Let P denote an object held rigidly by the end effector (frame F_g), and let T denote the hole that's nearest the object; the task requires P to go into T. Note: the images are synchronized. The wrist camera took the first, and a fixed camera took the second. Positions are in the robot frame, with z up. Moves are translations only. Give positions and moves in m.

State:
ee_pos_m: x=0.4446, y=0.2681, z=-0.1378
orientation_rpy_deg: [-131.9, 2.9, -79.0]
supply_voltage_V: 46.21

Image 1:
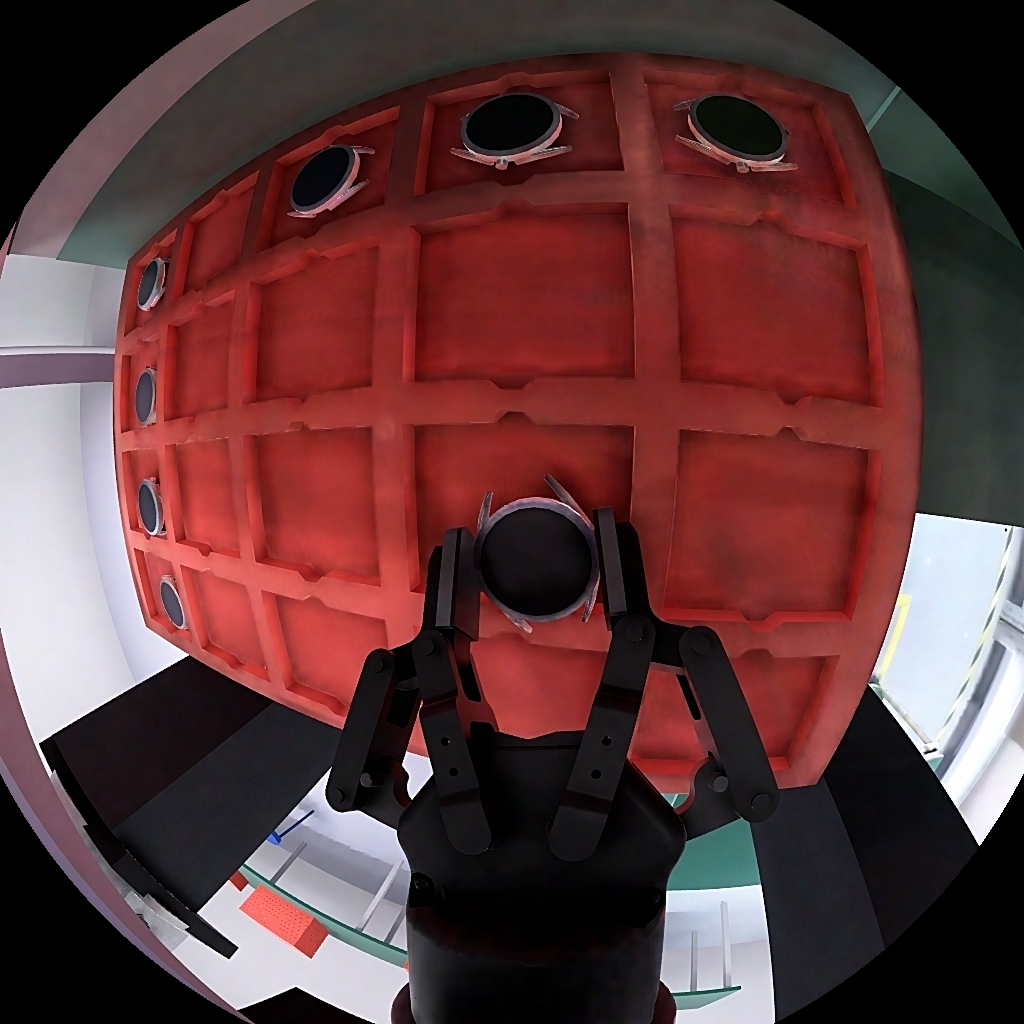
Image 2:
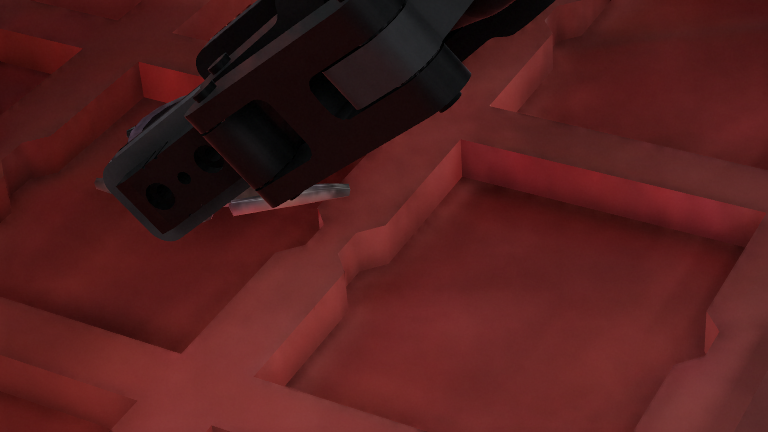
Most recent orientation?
[-131.9, 2.9, -79.0]
